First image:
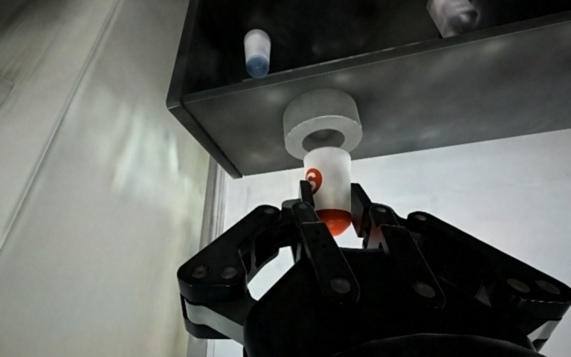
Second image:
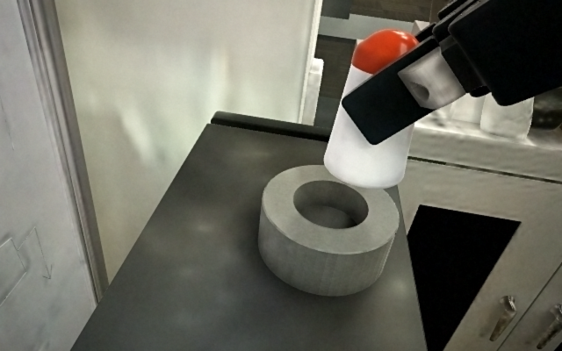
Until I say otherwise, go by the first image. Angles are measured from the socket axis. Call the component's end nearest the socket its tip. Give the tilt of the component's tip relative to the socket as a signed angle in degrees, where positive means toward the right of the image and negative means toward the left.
+5°

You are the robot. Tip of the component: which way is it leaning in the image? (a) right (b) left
a

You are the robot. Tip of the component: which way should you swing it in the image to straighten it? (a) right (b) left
b

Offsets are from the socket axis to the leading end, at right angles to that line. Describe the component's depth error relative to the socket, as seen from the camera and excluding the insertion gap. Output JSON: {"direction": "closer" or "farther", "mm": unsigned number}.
{"direction": "closer", "mm": 10.5}
